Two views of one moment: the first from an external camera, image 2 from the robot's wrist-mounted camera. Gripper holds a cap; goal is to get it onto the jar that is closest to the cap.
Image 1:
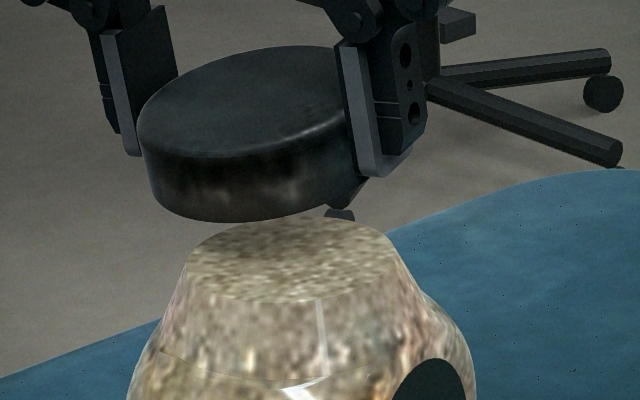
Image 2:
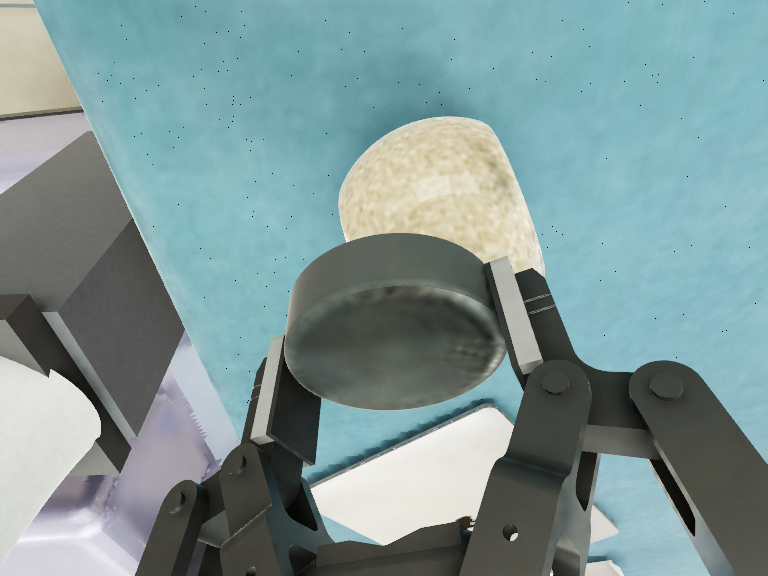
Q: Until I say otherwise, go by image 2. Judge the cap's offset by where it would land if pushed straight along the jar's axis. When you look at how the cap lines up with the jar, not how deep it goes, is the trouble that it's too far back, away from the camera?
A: No

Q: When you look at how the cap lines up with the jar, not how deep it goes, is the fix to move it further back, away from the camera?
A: Yes

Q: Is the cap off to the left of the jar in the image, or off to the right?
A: It's off to the left.

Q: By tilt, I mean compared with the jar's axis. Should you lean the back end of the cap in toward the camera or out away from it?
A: toward
